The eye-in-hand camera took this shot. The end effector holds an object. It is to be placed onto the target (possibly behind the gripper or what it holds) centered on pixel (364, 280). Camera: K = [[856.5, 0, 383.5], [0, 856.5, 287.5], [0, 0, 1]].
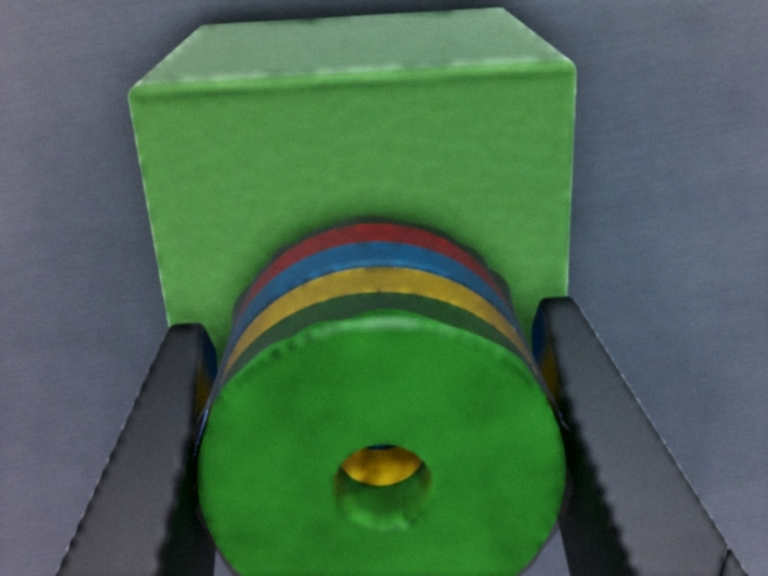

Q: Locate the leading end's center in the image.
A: x=374, y=354
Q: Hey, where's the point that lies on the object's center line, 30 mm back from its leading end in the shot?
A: x=380, y=472
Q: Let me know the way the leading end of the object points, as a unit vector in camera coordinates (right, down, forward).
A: [-0.03, -0.39, 0.92]
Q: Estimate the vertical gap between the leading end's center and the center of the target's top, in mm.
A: 4.4 mm
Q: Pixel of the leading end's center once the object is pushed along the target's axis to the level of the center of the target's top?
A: x=373, y=340
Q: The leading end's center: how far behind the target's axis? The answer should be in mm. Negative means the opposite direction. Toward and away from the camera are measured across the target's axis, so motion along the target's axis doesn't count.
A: 10.2
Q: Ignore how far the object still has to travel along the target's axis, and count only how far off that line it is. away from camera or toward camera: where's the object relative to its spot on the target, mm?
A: away from camera, 10.2 mm
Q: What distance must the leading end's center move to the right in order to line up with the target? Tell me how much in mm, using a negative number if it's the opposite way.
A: -1.0
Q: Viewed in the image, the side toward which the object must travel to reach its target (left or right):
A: Left
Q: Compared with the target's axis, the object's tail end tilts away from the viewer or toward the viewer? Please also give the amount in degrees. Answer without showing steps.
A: toward, 2°
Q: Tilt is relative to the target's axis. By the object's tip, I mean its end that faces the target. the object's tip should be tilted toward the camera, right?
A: yes
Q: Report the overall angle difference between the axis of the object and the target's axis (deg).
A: 2°
